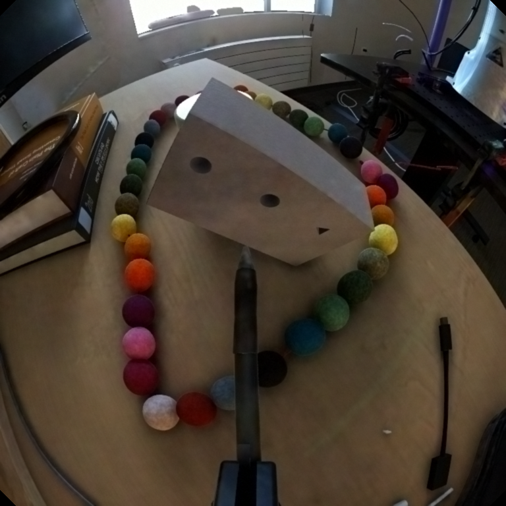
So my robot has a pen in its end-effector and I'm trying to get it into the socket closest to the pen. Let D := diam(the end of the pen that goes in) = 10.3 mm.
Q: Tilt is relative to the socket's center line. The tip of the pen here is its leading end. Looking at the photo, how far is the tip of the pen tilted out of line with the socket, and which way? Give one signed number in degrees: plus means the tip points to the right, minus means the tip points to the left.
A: -7°

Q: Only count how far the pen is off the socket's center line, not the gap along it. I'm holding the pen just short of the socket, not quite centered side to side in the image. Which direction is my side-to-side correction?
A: Rightward.
